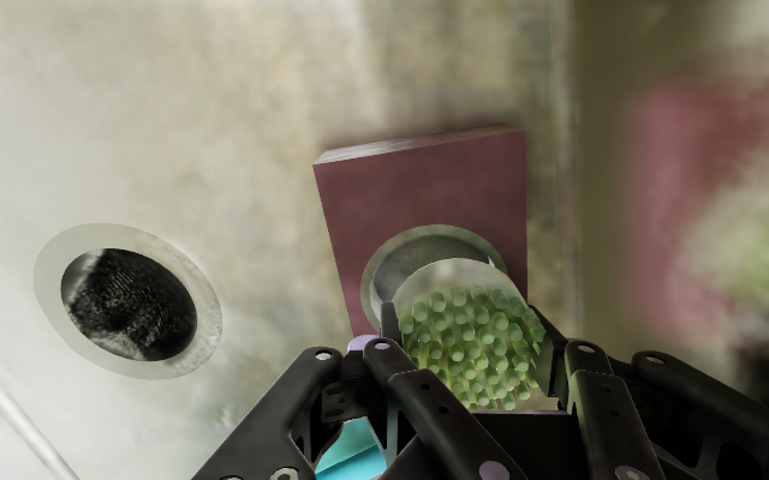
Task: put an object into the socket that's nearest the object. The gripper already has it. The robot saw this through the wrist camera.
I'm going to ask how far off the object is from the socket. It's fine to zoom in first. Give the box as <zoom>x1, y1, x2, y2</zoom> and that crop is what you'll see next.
<zoom>330, 200, 610, 480</zoom>
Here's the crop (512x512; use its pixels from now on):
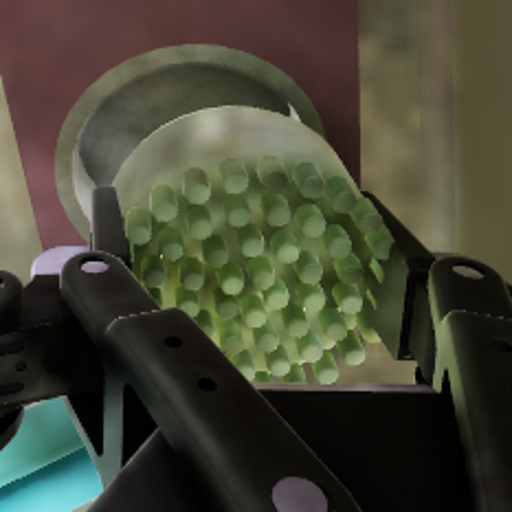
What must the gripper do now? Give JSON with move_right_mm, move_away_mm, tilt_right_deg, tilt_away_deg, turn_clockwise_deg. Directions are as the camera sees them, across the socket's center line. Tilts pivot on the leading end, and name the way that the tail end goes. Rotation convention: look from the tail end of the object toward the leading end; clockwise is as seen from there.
{"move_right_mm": -6.9, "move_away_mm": -6.8, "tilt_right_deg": -1, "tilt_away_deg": -1, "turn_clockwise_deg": 0}
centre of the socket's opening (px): (189, 171)
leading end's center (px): (224, 205)
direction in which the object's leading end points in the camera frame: [0.00, -0.40, 0.92]
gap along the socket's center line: 8.3 mm
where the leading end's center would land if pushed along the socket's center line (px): (219, 187)
